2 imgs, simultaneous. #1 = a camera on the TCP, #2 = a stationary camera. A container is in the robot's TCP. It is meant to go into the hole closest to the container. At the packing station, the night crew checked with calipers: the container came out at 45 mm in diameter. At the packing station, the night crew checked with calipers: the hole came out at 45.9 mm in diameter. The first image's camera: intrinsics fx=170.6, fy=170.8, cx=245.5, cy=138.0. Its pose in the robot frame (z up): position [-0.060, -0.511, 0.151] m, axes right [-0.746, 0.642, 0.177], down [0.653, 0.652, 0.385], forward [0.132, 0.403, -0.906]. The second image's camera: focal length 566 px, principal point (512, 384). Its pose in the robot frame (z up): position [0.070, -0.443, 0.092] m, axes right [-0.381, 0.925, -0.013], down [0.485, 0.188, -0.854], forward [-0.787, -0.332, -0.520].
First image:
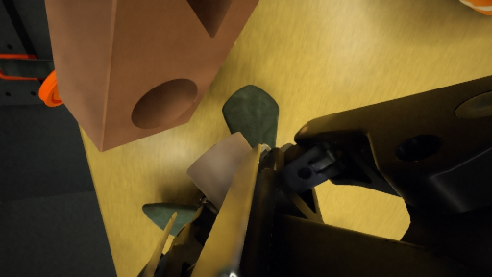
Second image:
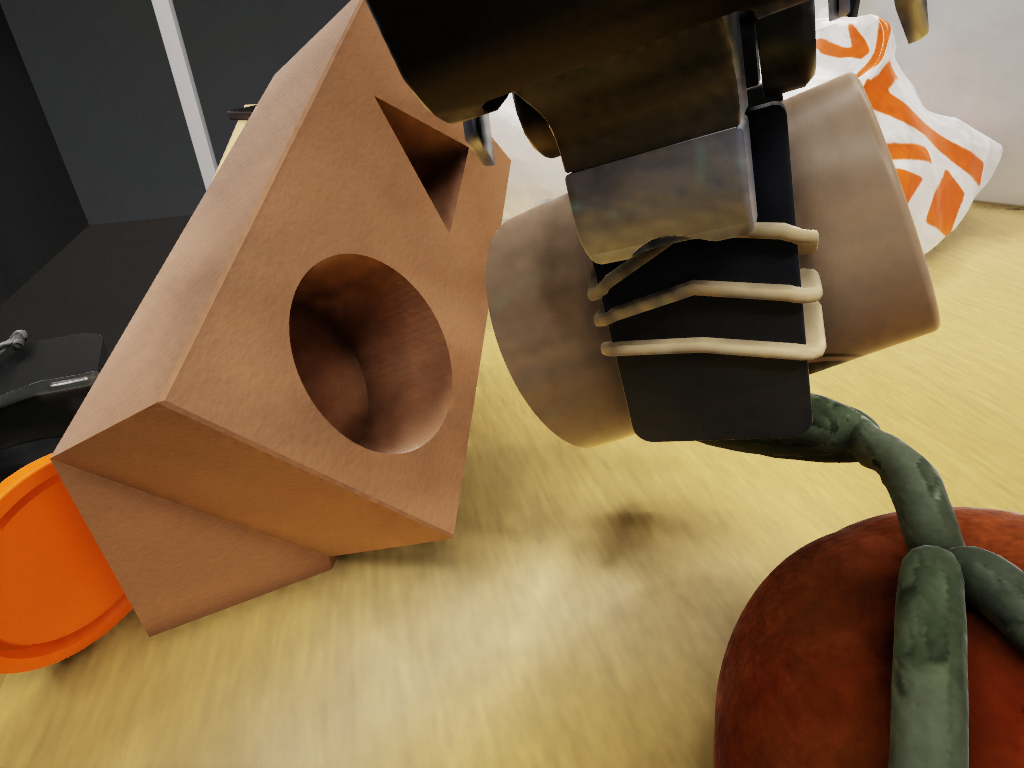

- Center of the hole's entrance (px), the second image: (382, 351)
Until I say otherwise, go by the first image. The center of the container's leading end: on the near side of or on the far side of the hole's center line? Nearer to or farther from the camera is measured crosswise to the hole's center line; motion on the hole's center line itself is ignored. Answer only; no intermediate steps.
Far side
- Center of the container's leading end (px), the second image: (563, 330)
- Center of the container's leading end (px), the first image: (214, 152)
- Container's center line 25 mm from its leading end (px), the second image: (691, 281)
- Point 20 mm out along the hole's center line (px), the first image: (187, 128)
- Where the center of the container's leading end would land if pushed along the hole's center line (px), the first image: (177, 107)
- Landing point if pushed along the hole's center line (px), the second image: (407, 387)
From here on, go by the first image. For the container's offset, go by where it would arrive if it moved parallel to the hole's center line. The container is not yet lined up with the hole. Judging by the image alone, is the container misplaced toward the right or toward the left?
Toward the right
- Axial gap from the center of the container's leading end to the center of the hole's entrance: 42 mm
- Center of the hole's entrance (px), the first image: (168, 105)
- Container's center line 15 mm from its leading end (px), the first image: (228, 170)
